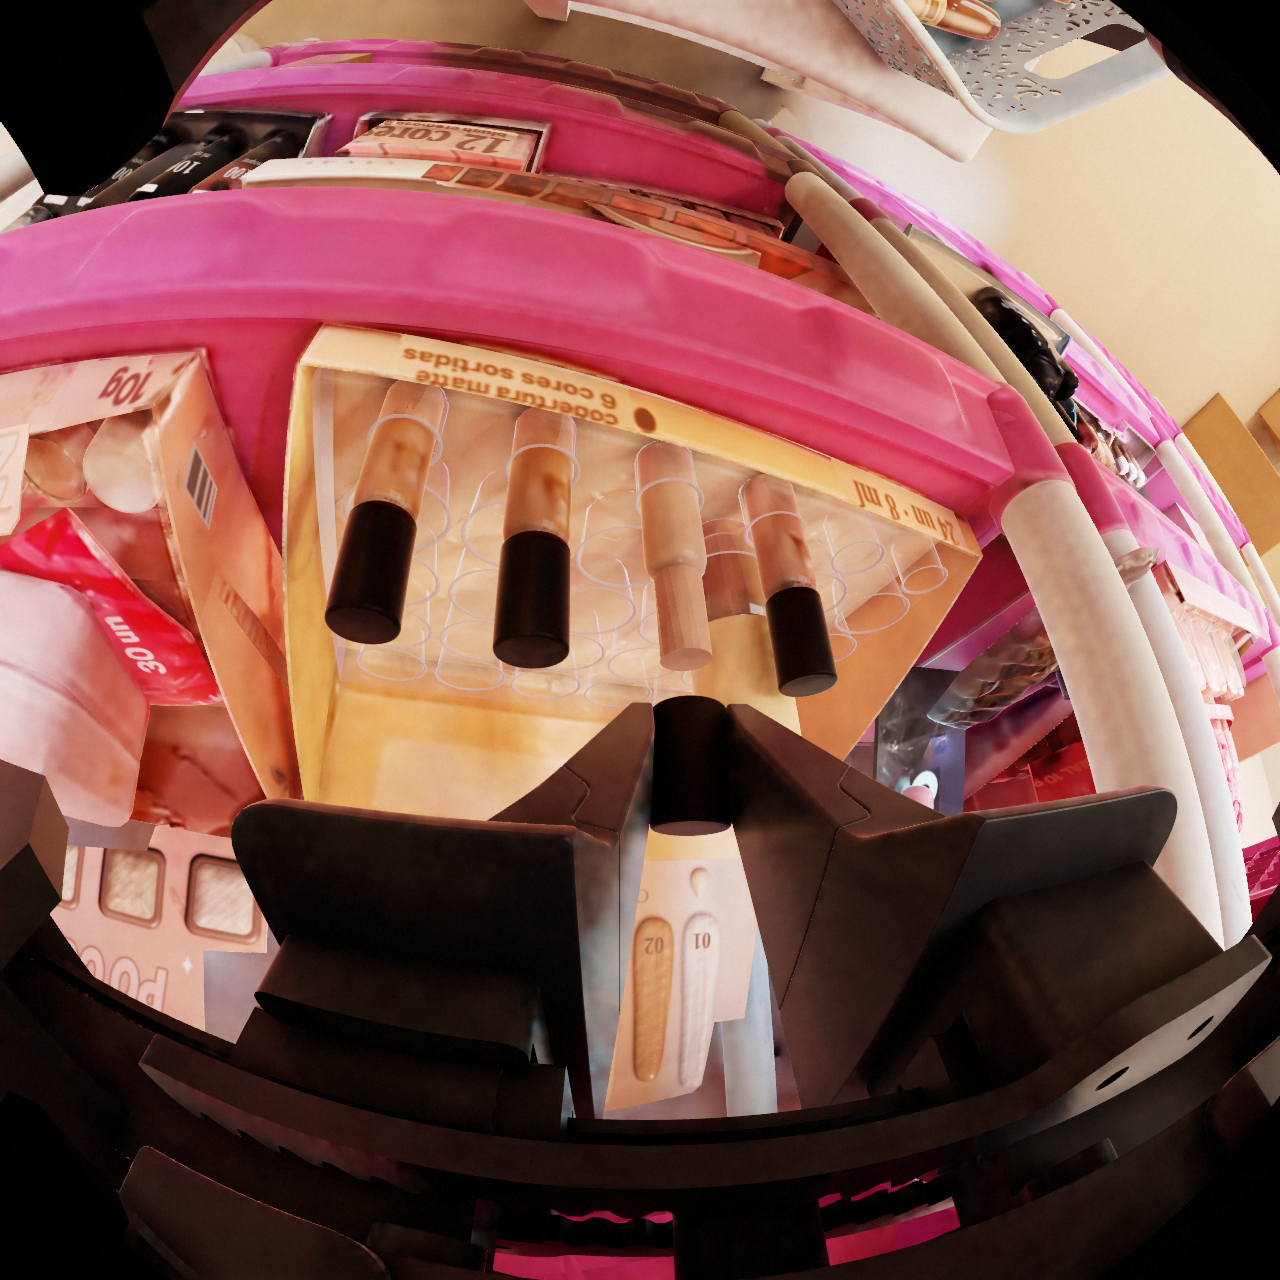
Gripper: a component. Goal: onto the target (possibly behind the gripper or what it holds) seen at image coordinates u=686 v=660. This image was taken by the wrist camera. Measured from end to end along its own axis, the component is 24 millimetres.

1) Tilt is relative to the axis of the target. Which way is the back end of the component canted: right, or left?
It's canted left.
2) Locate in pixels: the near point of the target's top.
(685, 648)
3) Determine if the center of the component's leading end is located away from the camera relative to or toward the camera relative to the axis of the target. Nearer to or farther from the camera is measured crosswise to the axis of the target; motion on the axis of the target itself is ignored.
toward
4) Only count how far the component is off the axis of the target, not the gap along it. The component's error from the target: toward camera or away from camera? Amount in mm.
Toward camera, 3.0 mm.
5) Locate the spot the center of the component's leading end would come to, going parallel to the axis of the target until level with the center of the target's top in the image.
(683, 653)
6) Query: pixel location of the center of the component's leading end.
(688, 709)
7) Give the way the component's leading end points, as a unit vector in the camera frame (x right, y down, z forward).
[0.01, -0.86, 0.51]
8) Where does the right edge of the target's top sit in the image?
(712, 657)
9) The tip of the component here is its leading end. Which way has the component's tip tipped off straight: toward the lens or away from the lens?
Away from the lens, by 3°.
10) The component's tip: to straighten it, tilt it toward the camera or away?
Toward, by 3°.
